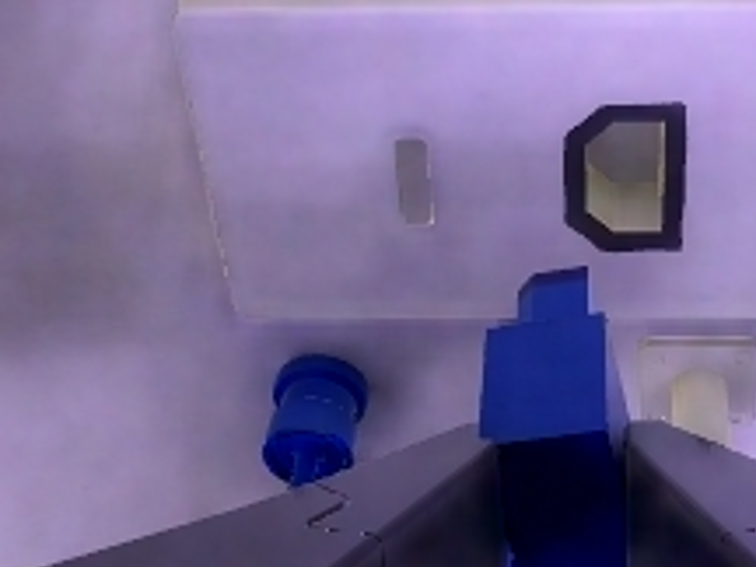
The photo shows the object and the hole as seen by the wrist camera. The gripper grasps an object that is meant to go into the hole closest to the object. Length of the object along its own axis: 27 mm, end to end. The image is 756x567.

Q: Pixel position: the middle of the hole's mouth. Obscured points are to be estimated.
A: (624, 180)
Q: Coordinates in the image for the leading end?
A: (565, 328)
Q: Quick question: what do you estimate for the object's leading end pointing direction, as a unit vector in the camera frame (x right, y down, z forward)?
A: [0.03, -0.59, 0.80]
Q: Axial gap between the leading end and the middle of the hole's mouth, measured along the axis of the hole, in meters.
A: 0.0330 m
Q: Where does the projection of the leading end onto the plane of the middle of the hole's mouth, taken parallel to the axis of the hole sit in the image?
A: (570, 151)
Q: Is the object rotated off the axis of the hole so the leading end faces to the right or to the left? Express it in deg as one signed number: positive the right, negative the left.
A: -1
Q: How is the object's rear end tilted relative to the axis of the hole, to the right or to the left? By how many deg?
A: Right, 1 degree
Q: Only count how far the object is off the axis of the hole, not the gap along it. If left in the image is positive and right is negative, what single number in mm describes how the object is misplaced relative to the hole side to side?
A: +6.9 mm
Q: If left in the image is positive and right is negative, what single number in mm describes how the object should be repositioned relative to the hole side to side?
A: -6.9 mm
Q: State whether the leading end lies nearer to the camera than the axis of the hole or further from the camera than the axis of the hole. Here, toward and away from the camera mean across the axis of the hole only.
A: Nearer
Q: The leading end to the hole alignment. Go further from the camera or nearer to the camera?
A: Further
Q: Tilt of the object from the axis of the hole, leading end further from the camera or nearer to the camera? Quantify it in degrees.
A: Further, 2 degrees
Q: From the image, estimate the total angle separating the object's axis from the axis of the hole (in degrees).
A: 2 degrees
